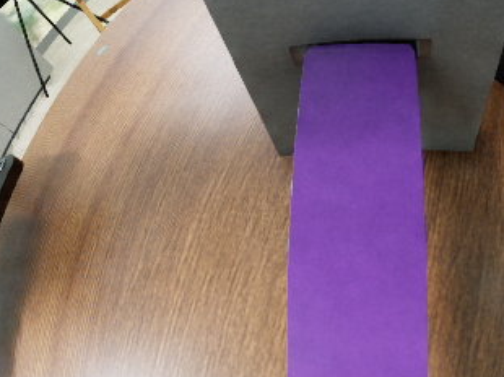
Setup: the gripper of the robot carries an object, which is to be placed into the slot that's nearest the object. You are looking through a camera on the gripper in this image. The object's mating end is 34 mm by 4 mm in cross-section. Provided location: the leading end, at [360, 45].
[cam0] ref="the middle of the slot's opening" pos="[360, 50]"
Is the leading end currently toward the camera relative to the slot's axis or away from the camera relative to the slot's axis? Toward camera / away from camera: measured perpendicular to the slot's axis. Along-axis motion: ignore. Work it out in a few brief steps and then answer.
Leading end at [360, 45], slot at [360, 50]
Gap along the axis ≈ 1.7 mm
Pushed straight in, it lands at [360, 42]
Its miss has a component of 7.9 px toward the camera
Scale that way ≈ 2.18 px/mm
Offset = 7.9 / 2.18 = 3.6 mm
Answer: toward
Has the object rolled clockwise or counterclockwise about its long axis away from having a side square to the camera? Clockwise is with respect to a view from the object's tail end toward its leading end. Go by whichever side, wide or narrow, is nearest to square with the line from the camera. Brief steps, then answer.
Across its leading end, its midline runs from [309, 47] to [411, 45]
Square to the camera, that would run from [308, 46] to [410, 47]
So it's rolled about 3° counterclockwise
Answer: counterclockwise
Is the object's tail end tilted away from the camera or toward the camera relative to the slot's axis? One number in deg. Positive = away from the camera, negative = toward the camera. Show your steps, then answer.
If it were straight, the object would be seen about 37° from end-on
It's seen about 42° from end-on
Its tail end leans 42 - 37 = 5° away from the camera, so its leading end points toward the camera
Answer: 5
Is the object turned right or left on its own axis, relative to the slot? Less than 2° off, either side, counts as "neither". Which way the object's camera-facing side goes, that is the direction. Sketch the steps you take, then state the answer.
Across its leading end, its midline runs from [309, 47] to [411, 45]
Matched to the slot, that would run from [309, 49] to [411, 44]
So it's rolled about 3° right
Answer: right
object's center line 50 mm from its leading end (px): [357, 169]
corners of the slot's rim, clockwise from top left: [300, 46], [419, 40], [418, 57], [305, 63]
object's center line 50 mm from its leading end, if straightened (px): [356, 160]
